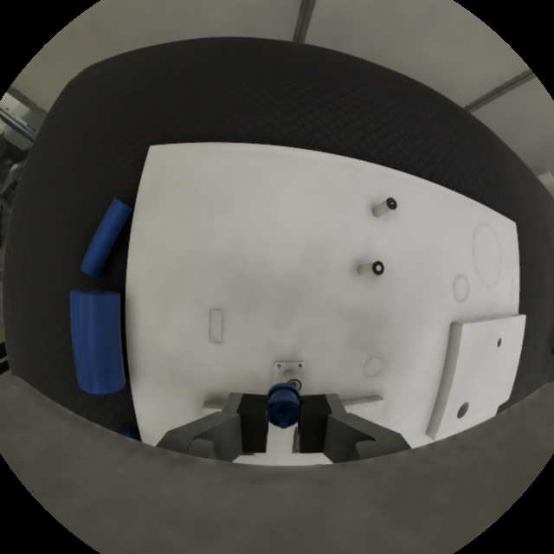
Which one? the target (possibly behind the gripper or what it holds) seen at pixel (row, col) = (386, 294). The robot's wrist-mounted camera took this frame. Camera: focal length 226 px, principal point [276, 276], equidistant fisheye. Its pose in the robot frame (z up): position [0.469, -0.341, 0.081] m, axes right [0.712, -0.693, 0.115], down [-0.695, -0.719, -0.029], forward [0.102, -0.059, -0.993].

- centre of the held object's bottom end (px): [283, 396]
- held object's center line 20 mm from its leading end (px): [283, 421]
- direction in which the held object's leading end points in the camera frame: [0.03, 0.02, 1.00]
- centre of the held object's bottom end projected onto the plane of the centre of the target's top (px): [278, 380]

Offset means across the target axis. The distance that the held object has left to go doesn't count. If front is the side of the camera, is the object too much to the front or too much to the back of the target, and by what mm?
Too much to the front, 6.2 mm.

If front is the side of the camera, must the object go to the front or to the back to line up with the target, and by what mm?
To the back, 6.2 mm.

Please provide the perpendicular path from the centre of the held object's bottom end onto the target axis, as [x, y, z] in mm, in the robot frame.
[3.0, -8.3, 0.0]

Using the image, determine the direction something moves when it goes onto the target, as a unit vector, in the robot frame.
[0.00, 0.00, -1.00]

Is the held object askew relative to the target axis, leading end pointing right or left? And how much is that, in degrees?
right, 8 degrees

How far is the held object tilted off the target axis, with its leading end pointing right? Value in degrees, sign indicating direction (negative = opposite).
8

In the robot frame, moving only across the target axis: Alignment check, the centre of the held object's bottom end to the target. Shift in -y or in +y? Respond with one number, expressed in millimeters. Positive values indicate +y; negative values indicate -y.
-8.3
